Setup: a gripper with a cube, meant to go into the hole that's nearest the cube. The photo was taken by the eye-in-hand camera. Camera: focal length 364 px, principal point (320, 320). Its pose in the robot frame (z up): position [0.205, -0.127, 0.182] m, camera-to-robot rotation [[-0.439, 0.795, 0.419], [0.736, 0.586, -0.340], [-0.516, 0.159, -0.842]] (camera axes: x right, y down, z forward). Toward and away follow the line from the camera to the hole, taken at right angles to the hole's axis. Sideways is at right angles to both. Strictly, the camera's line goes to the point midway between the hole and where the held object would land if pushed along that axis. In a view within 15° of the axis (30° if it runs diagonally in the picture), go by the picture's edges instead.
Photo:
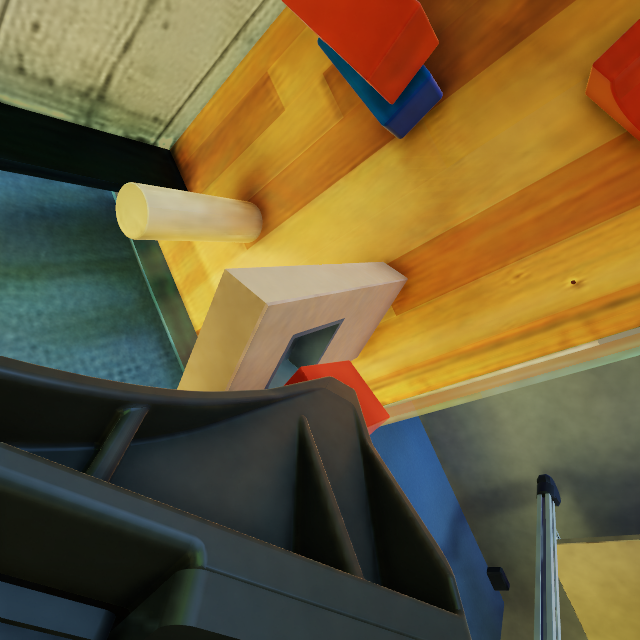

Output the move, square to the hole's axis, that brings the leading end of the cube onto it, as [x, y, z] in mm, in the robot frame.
[-1.4, 0.0, -9.5]
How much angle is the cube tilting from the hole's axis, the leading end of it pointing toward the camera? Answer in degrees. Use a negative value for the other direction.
-4
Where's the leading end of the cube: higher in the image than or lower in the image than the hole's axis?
Lower
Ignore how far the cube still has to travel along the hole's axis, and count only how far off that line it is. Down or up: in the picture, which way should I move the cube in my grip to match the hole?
up
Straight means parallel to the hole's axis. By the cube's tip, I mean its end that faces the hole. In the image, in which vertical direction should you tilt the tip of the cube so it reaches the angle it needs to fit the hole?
Down
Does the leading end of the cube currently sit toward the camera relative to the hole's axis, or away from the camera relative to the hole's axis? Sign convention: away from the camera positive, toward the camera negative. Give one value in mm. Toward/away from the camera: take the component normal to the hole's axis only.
-7
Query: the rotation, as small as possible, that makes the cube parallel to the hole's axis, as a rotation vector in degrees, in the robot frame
[-11, 0, 10]
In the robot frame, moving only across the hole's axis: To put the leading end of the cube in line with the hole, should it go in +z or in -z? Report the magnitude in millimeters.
-z, 10 mm
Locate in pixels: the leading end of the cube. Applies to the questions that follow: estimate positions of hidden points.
(305, 385)
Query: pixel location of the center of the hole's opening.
(302, 360)
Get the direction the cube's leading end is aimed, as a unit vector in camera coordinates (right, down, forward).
[-0.54, -0.73, 0.42]
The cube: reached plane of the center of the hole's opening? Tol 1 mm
No
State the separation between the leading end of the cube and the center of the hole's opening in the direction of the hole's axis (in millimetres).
10 mm
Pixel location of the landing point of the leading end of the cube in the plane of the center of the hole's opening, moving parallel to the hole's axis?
(287, 369)
